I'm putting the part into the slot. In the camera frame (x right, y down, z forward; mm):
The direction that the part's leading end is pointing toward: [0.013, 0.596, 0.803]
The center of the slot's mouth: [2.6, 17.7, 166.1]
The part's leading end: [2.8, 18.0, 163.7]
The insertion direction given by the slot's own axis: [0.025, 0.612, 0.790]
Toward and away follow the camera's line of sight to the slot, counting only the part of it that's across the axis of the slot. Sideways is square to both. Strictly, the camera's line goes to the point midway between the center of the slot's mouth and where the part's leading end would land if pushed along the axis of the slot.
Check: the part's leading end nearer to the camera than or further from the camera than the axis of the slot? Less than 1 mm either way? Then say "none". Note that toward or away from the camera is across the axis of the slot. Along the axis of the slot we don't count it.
Nearer

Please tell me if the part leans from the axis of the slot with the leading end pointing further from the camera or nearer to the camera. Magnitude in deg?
Further, 1°

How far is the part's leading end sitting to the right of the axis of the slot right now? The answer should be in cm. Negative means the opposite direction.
0.02

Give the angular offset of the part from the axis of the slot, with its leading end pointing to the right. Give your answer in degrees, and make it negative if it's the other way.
-1
